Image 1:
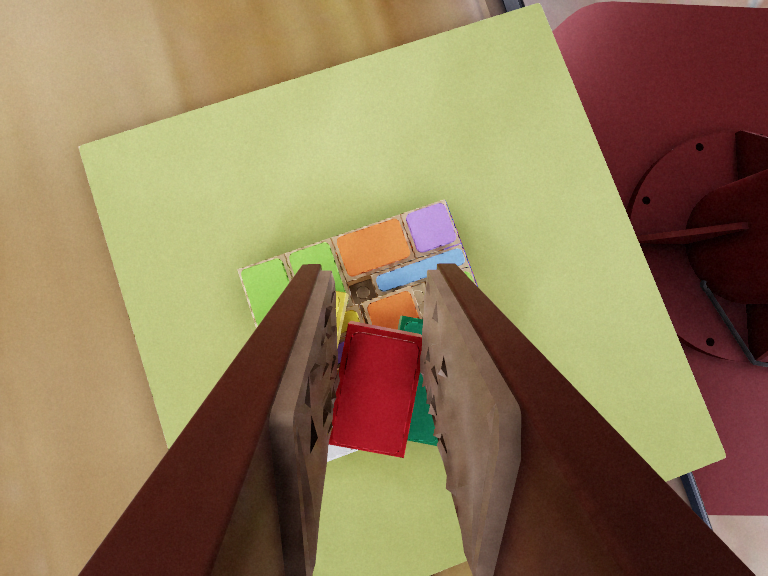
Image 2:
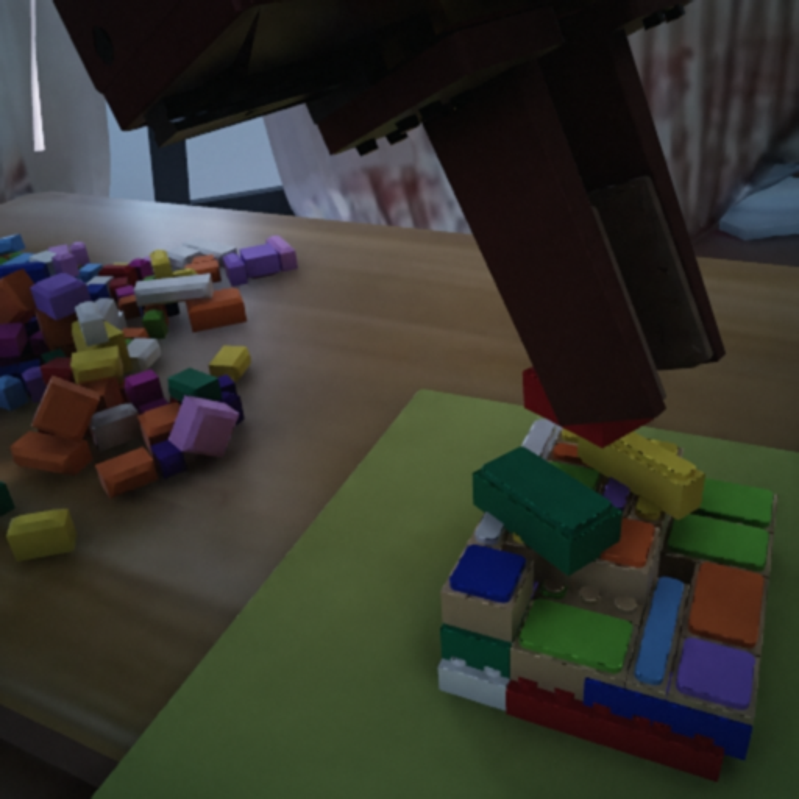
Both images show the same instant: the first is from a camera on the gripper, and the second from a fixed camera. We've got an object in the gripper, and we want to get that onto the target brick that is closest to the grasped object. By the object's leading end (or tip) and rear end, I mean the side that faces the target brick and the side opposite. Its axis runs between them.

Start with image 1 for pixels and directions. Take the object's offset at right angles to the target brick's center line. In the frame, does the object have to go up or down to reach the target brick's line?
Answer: It has to go down in the frame.
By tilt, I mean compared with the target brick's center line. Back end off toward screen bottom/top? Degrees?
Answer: Toward screen bottom, 3°
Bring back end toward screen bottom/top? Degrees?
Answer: Toward screen top, 3°
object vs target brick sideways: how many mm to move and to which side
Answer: 12.0 mm, right
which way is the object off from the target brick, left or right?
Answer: left
